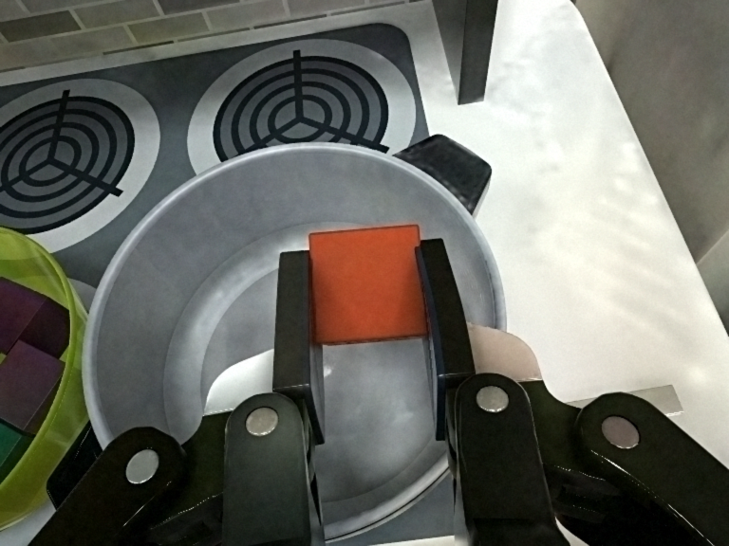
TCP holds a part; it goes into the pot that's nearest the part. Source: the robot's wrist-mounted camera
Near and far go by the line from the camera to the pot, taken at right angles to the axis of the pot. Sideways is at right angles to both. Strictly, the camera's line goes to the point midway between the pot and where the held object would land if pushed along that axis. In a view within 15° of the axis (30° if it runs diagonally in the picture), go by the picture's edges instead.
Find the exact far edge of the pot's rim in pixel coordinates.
(232, 163)

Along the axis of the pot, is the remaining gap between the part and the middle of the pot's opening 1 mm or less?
no

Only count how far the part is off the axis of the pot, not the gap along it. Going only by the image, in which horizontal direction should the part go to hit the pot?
Leftward

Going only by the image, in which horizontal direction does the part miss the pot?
Rightward

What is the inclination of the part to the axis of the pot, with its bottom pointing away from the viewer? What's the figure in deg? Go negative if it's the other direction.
+18

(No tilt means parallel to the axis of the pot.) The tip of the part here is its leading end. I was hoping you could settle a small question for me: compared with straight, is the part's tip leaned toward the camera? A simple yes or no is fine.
No

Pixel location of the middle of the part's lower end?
(370, 295)

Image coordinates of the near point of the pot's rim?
(366, 511)

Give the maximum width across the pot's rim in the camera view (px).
419 px

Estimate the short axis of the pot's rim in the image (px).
369 px

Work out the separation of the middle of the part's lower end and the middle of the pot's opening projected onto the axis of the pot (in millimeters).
13.0 mm

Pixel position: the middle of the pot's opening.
(287, 306)

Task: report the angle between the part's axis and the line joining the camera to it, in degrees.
7°

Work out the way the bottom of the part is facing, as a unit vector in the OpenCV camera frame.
[0.04, 0.15, 0.99]

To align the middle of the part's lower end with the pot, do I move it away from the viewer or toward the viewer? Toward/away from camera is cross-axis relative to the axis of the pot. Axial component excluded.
away

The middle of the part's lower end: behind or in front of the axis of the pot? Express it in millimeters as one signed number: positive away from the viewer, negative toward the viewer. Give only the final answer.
-13.4

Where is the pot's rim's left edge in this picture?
(91, 389)

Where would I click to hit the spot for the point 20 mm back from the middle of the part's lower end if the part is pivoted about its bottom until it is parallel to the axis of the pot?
(361, 259)

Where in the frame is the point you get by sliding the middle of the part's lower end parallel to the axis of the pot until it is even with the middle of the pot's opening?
(375, 314)

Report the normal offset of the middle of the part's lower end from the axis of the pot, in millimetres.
25.9 mm
